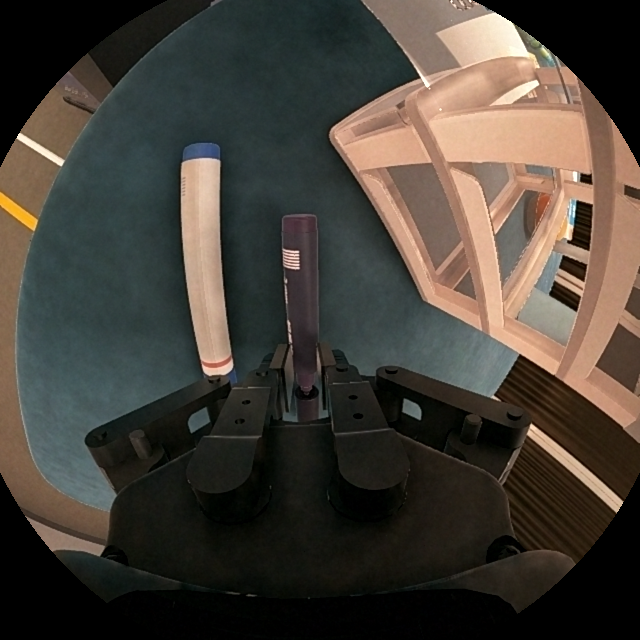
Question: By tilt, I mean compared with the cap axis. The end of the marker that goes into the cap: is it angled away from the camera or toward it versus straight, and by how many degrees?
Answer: Away from the camera, 4°
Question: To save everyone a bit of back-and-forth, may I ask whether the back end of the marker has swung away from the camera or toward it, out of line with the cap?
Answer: Toward
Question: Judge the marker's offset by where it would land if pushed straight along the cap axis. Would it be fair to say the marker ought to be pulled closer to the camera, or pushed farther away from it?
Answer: pushed
